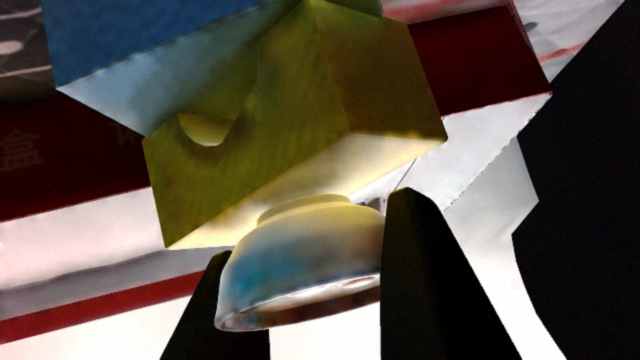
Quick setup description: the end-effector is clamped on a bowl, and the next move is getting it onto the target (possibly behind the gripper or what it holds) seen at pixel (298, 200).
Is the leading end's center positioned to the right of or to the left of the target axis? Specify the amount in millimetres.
right, 0.4 mm
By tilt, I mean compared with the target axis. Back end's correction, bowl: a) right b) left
a
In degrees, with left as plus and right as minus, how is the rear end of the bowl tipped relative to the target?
+2°
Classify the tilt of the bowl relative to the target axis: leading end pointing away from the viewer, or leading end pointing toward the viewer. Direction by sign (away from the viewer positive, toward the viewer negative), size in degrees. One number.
2
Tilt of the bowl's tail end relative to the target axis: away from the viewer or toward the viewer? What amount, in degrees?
toward, 2°
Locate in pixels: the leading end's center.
(303, 211)
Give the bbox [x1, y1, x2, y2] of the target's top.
[162, 130, 453, 251]
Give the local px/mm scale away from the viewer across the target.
1.3
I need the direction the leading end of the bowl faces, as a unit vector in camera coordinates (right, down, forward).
[-0.23, -0.92, 0.33]
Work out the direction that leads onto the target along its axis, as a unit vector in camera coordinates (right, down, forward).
[-0.27, -0.92, 0.29]
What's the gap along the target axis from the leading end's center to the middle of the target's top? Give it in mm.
3.1 mm
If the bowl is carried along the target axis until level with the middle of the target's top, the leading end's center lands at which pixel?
(299, 196)
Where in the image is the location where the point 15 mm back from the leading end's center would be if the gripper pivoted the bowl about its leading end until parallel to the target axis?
(324, 283)
